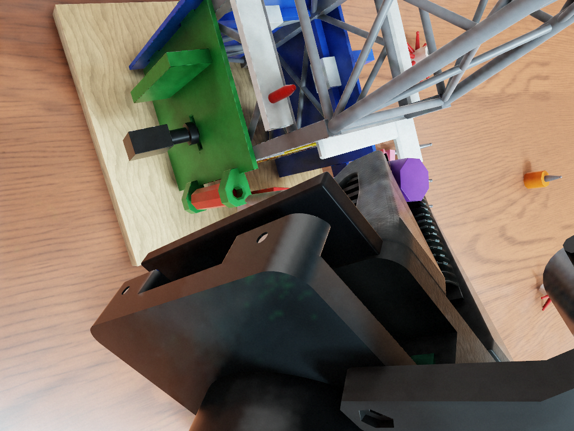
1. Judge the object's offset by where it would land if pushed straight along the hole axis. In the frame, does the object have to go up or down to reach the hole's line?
It has to go up in the frame.
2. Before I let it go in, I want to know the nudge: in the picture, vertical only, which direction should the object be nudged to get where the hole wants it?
Up
